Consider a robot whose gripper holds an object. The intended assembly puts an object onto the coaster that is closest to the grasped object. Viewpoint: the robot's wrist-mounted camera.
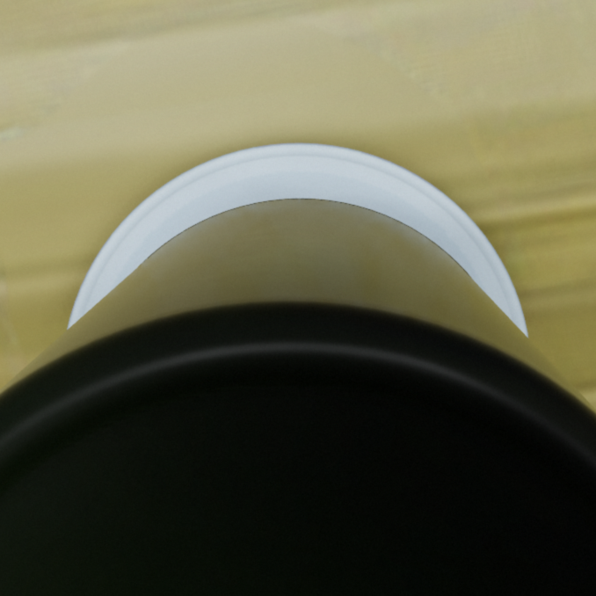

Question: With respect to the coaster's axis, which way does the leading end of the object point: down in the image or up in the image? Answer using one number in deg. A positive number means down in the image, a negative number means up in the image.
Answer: -2.9
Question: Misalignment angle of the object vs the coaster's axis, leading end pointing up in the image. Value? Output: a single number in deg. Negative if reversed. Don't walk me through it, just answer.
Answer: +2.9
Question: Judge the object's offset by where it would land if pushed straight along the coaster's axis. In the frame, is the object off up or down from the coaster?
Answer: down
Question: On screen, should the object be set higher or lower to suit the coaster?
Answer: higher
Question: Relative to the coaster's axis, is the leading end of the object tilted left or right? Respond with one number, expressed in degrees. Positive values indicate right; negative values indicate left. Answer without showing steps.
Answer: +0.2
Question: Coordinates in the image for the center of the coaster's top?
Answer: (298, 378)
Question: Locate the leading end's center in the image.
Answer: (300, 417)
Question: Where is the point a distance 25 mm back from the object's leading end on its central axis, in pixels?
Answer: (298, 469)
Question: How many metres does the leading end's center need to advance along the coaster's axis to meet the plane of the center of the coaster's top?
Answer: Hard to tell when looking along the axis: roughly 0.0190 to 0.0400 m. A side view would help.
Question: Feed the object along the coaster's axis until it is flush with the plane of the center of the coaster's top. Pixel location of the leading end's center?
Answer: (301, 387)
